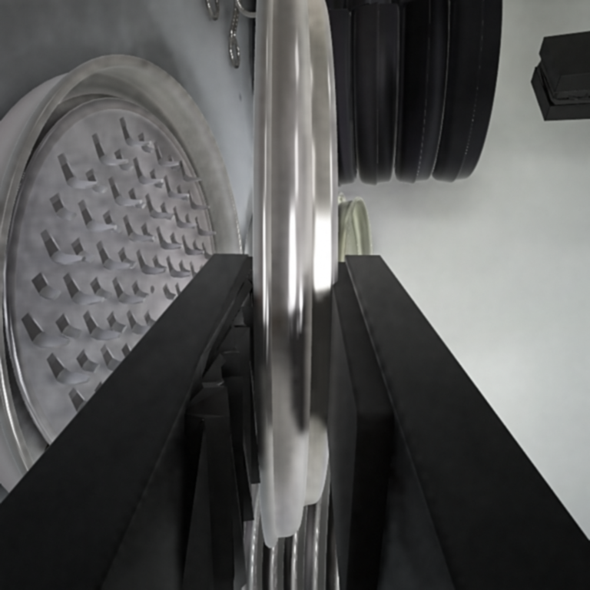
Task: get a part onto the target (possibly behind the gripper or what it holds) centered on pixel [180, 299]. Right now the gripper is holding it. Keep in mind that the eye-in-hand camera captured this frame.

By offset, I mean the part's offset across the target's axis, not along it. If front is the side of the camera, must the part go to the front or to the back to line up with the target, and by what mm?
To the back, 7.7 mm.
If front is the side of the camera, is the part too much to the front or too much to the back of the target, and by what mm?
Too much to the front, 7.7 mm.
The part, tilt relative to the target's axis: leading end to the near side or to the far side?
Near side
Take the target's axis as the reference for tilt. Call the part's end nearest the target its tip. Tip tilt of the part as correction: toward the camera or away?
As correction, the tip should be tilted 12° away from the camera.
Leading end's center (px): (270, 259)
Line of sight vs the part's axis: 88°
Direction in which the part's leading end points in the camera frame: [-1.00, 0.00, -0.02]
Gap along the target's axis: 33.1 mm
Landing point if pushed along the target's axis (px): (169, 260)
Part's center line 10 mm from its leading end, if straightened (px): (303, 259)
